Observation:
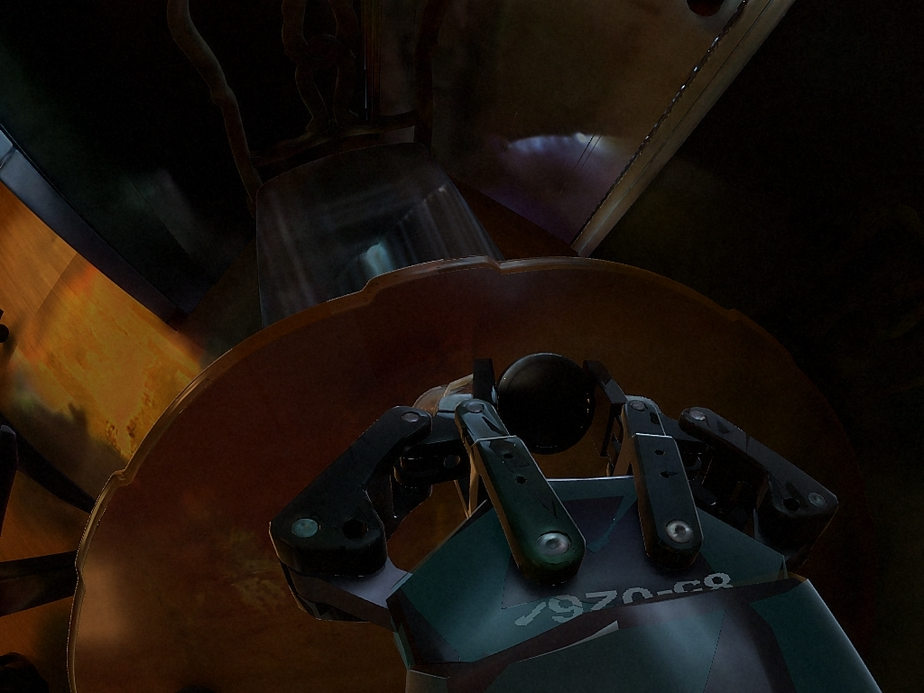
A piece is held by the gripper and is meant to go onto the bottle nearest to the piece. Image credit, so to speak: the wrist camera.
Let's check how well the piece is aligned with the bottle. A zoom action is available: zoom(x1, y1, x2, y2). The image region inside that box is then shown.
zoom(360, 290, 640, 570)
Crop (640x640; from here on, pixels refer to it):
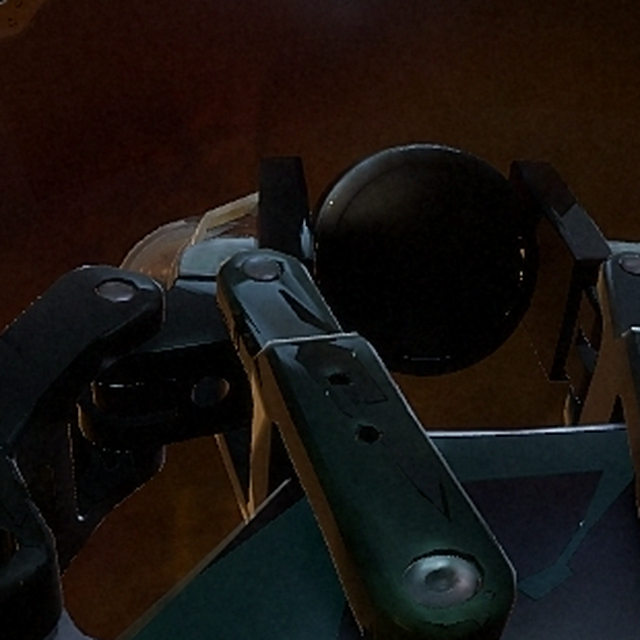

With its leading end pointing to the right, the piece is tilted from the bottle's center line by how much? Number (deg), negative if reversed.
+7

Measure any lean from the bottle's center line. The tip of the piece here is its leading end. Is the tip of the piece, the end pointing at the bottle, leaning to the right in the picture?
Yes

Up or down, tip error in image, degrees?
Up 15°

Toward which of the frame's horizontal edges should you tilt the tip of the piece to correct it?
Toward the bottom edge

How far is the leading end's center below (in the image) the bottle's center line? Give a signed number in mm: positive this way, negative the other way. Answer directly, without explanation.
+2
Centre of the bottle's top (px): (261, 267)
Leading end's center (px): (406, 251)
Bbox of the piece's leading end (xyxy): [303, 147, 506, 353]
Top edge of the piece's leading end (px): (407, 146)
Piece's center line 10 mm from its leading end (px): (419, 256)
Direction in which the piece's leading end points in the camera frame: [-0.02, 0.04, 1.00]

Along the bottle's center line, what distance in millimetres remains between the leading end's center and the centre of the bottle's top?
Hard to tell from nearly end-on: roughly 19 to 39 mm. A side view would help.
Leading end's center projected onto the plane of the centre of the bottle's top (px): (360, 276)
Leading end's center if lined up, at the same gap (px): (292, 240)
